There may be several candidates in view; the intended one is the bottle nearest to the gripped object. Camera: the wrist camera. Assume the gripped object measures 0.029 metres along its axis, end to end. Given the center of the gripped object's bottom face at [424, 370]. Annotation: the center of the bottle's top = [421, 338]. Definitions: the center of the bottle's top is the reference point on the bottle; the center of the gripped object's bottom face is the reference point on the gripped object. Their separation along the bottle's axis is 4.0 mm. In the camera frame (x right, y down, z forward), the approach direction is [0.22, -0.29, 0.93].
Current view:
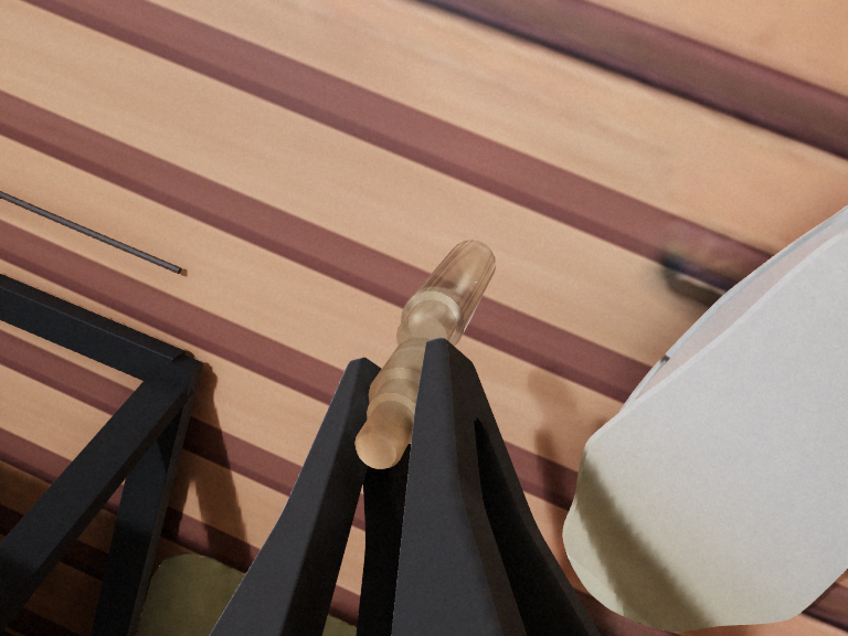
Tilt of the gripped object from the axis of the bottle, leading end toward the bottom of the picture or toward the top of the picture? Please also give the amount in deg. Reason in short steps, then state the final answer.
Leading end at [424, 370]
20 mm back along its center line: [392, 422]
If it were straight, that would be at [398, 412]
The difference has a component of 11.2 px toward the bottom of the picture
At about 5.35 px/mm, that's 11.2 / 5.35 = 2.1 mm
Its back end leans asin(2.1 / 20) = 6° that way, so its leading end points toward the top of the picture
Answer: up, 6 degrees
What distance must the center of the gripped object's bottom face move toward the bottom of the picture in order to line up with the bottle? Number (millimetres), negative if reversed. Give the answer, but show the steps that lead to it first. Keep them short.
Leading end at [424, 370], bottle at [421, 338]
Gap along the axis ≈ 4.0 mm
Pushed straight on, it lands at [428, 362]
Its miss has a component of 23.5 px toward the bottom of the picture
Scale that way ≈ 4.7 px/mm
Offset = 23.5 / 4.7 = 5.0 mm
Answer: -5.0
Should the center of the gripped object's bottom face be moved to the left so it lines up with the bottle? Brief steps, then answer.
Leading end at [424, 370], bottle at [421, 338]
Gap along the axis ≈ 4.0 mm
Pushed straight on, it lands at [428, 362]
Its miss has a component of 6.6 px to the right
Scale that way ≈ 4.89 px/mm
Offset = 6.6 / 4.89 = 1.3 mm
Answer: yes
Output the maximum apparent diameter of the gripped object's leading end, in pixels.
71 px
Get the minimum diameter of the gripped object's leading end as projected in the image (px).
60 px
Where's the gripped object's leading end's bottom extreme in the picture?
[425, 401]
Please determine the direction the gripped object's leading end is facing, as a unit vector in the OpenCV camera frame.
[0.27, -0.39, 0.88]
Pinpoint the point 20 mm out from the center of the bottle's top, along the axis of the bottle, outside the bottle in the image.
[396, 375]
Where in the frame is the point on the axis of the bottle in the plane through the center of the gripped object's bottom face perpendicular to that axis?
[417, 345]
